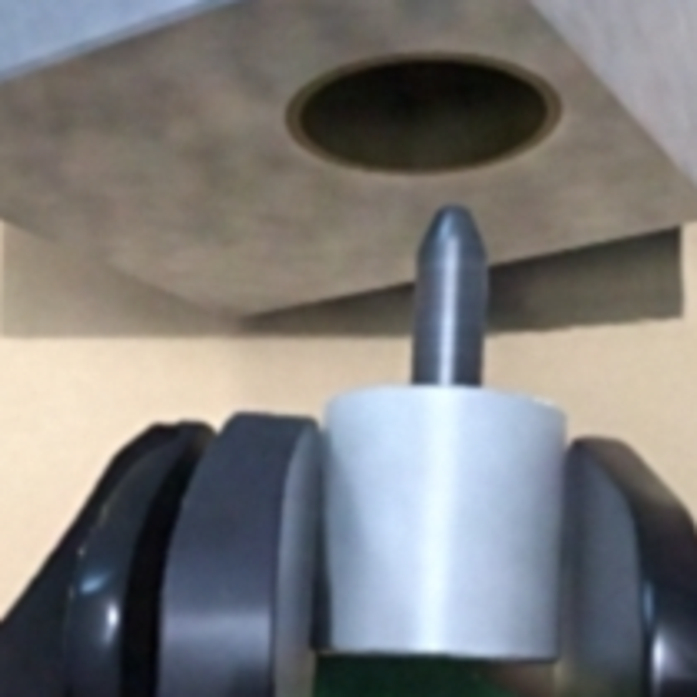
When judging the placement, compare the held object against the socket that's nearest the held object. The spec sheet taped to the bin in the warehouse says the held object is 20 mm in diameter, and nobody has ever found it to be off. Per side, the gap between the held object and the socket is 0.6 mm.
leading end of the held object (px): (454, 209)
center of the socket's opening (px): (423, 119)
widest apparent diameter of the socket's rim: 248 px
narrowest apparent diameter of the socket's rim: 110 px
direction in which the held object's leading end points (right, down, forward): [0.05, -0.99, 0.16]
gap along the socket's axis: 8 mm
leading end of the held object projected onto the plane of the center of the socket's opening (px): (451, 118)

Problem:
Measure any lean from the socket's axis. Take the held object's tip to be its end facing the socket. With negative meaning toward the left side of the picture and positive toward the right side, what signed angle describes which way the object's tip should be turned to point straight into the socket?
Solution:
-4.5°

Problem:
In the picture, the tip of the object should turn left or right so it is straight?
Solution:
left

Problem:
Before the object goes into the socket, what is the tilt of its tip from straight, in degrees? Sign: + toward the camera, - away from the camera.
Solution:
+1.8°

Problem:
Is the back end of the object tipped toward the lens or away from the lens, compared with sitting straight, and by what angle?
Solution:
Away from the lens, 1.8°
